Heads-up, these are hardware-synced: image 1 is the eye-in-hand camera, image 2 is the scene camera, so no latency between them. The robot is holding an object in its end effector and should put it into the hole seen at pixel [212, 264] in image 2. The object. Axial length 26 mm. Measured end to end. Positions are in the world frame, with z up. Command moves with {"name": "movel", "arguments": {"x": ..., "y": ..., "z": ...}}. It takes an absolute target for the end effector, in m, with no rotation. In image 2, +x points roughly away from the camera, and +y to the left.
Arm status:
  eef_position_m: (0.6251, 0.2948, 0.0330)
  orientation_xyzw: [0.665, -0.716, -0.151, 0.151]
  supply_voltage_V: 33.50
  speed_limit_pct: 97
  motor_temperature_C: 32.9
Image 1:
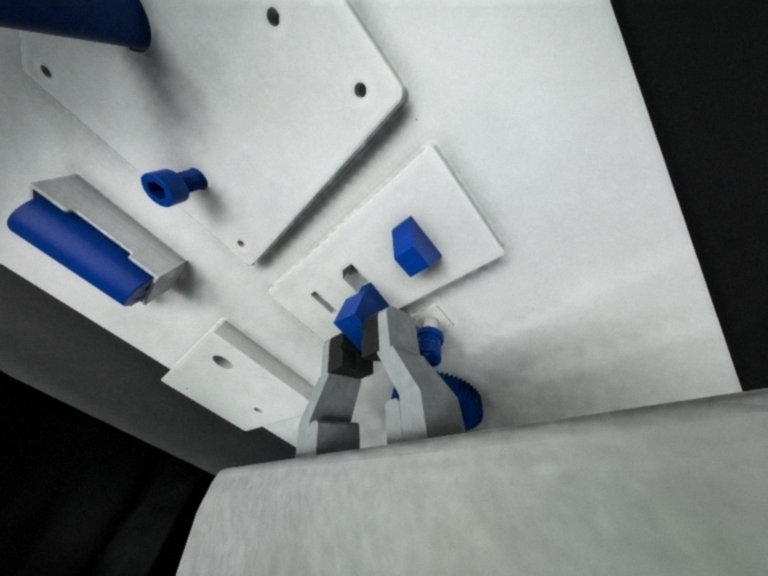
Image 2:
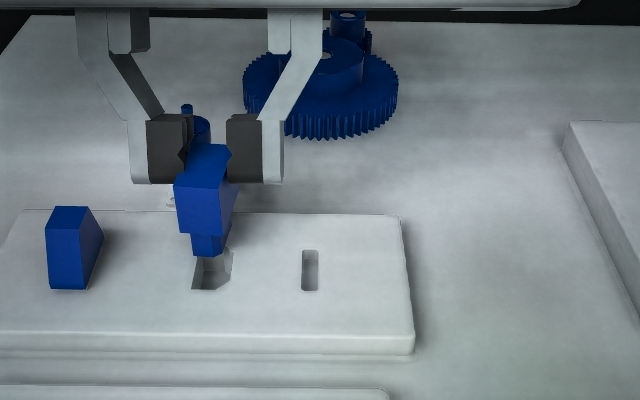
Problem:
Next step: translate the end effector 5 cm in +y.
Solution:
{"name": "movel", "arguments": {"x": 0.6251, "y": 0.3448, "z": 0.0330}}
